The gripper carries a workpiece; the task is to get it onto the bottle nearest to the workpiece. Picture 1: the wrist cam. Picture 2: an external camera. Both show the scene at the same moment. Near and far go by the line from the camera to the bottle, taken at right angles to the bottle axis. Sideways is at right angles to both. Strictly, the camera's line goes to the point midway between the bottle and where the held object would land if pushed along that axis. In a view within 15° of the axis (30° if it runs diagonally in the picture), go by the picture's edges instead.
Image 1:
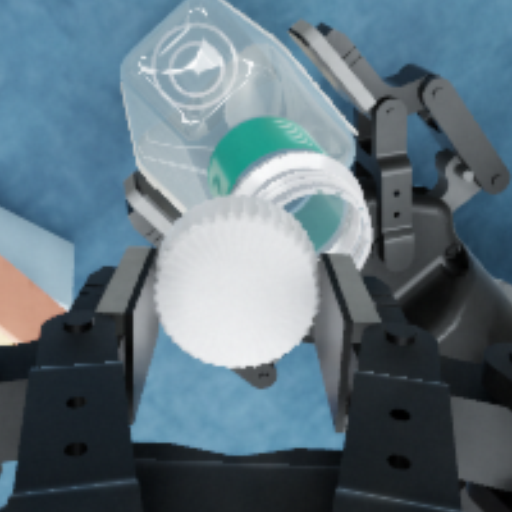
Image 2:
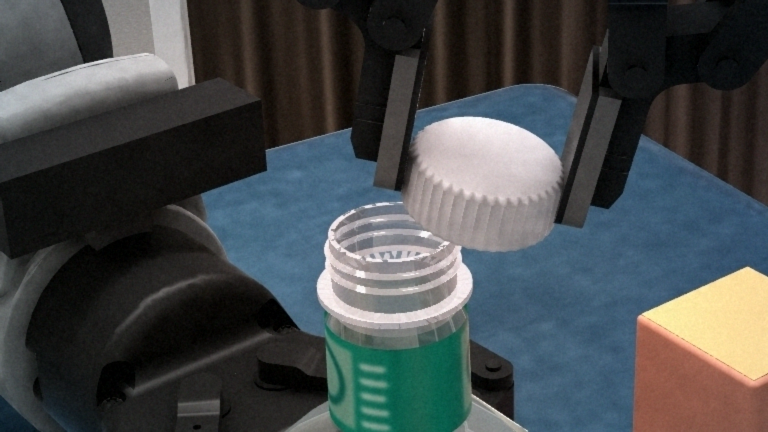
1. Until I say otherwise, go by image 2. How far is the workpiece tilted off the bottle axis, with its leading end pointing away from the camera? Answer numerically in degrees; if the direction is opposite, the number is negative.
+7
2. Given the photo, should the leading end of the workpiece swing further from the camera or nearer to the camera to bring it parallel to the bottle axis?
nearer
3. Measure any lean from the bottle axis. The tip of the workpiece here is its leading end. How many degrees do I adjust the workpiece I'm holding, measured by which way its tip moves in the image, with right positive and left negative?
12°
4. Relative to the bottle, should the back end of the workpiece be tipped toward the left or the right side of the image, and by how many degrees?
Toward the left side, 12 degrees
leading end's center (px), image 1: [236, 269]
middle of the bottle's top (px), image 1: [313, 244]
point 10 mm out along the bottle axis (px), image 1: [326, 264]
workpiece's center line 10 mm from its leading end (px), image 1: [236, 287]
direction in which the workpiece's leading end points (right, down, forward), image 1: [0.02, -0.27, 0.96]
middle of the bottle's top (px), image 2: [392, 230]
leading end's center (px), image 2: [477, 205]
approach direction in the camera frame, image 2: [0.04, 0.88, 0.46]
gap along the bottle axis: 6.0 mm
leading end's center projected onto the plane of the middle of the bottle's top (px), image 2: [478, 228]
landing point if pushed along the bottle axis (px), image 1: [231, 256]
